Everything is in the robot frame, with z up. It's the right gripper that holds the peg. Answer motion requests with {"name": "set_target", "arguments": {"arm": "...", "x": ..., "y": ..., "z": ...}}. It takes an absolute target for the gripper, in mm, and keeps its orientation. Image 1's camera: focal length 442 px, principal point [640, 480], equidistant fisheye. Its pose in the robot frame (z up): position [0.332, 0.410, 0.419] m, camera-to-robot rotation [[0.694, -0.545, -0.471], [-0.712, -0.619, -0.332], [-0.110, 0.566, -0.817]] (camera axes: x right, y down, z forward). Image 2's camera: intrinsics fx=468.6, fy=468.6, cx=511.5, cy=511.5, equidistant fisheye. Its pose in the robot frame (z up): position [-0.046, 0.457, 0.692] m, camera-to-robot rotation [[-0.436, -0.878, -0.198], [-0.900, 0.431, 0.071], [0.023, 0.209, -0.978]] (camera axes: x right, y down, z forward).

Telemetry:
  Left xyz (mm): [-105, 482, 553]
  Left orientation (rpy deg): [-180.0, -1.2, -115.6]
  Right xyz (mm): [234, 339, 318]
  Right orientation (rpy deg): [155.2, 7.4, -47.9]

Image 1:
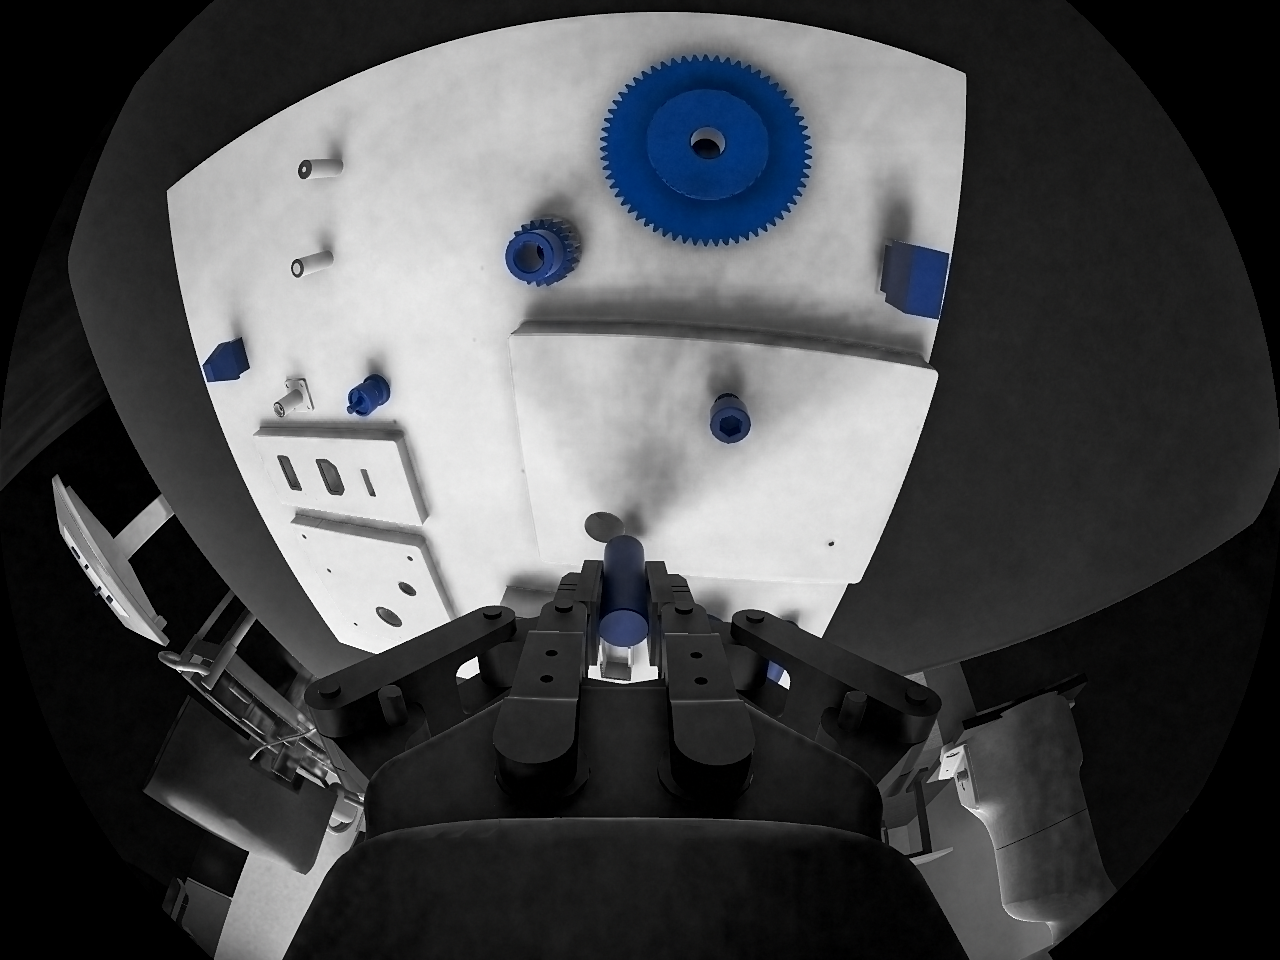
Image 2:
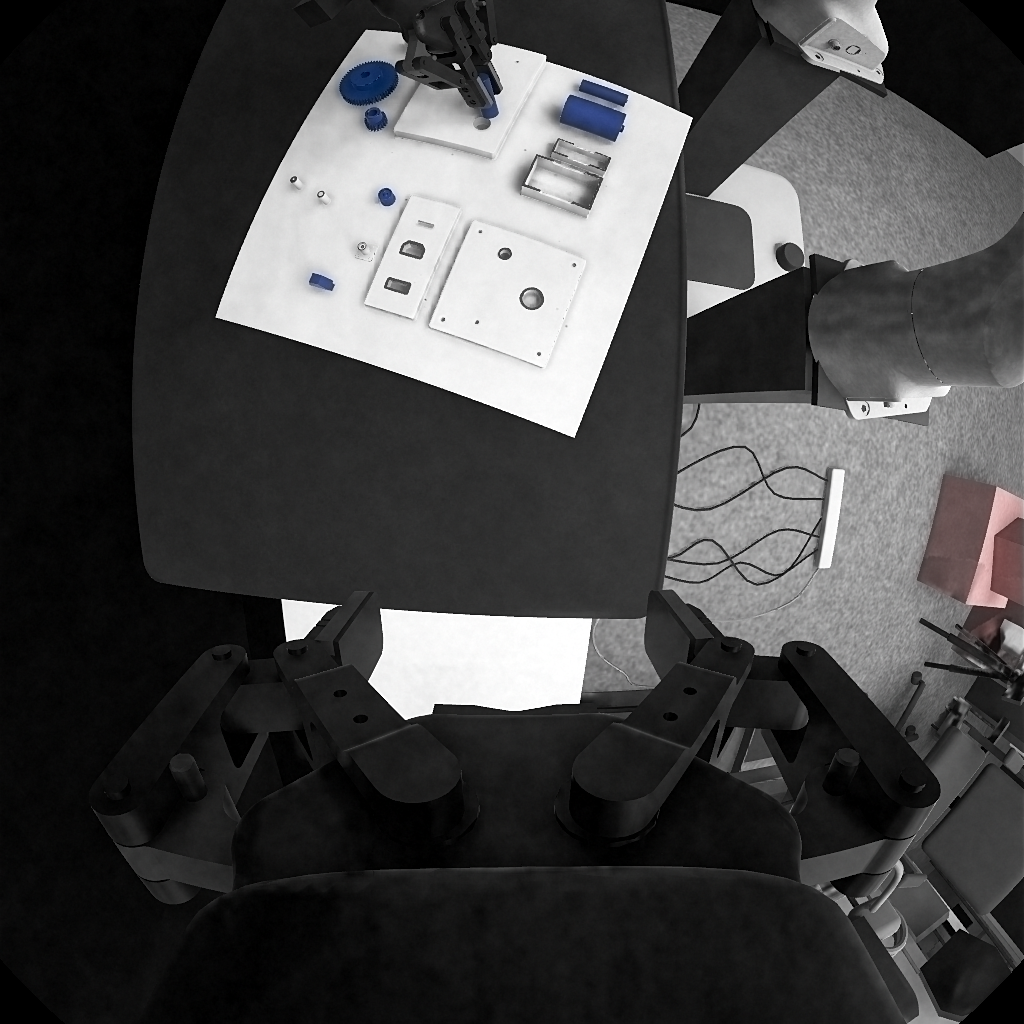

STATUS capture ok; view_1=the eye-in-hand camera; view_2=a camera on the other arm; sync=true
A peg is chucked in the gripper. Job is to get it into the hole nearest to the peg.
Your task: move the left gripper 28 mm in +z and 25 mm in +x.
{"name": "set_target", "arguments": {"arm": "left", "x": -80, "y": 482, "z": 581}}
